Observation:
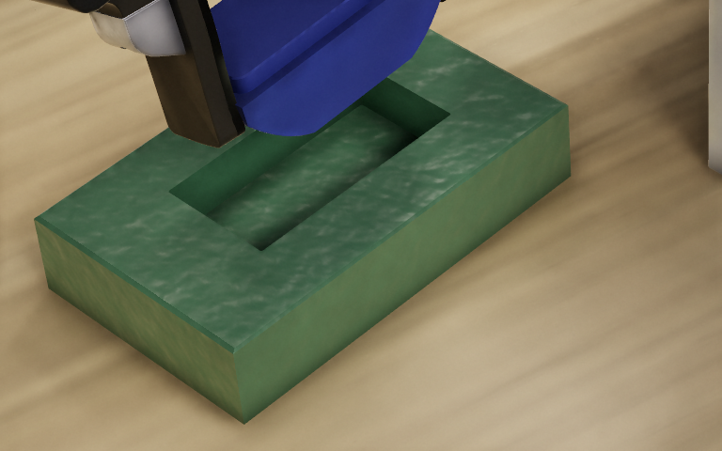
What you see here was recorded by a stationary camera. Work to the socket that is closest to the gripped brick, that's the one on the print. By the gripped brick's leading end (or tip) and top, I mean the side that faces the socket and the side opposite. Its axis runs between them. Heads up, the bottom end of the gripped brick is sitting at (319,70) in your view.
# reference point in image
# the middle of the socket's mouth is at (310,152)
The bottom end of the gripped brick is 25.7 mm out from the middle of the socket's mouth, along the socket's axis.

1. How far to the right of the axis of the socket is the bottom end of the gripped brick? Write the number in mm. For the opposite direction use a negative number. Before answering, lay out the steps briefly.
Leading end at (319,70), socket at (310,152)
Gap along the axis ≈ 25.7 mm
Pushed straight in, it lands at (328,151)
Its miss has a component of 17.5 px to the right
Scale that way ≈ 4.12 px/mm
Offset = 17.5 / 4.12 = 4.2 mm
Answer: 4.2

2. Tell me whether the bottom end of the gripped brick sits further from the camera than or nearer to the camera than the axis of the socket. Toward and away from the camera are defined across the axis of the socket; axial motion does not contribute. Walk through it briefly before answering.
Leading end at (319,70), socket at (310,152)
Gap along the axis ≈ 25.7 mm
Pushed straight in, it lands at (328,151)
Its miss has a component of 1.6 px nearer to the camera
Scale that way ≈ 2.69 px/mm
Offset = 1.6 / 2.69 = 0.6 mm
Answer: nearer

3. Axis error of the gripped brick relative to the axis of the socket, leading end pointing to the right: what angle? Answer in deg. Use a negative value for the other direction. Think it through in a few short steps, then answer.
Leading end at (319,70)
20 mm back along its center line: (299,5)
If it were straight, that would be at (311,3)
The difference has a component of 12.1 px to the left
At about 4.31 px/mm, that's 12.1 / 4.31 = 2.8 mm
Its top leans asin(2.8 / 20) = 8° that way, so its leading end points to the right
Answer: 8

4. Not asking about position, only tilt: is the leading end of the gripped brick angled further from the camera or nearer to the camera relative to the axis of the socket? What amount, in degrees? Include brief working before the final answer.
If it were straight, the gripped brick would be seen about 51° from end-on
It's seen about 52° from end-on
Its top leans 52 - 51 = 1° further from the camera, so its leading end points nearer to the camera
Answer: 1 deg nearer

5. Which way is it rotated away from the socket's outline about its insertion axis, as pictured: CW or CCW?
CW

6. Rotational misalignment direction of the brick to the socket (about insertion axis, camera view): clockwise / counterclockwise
clockwise

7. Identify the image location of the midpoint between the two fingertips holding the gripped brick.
(329,75)

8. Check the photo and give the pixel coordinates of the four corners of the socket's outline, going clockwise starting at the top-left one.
(167,191), (356,60), (451,114), (261,251)

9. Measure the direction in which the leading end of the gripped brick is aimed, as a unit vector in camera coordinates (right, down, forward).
[0.22, 0.72, 0.66]
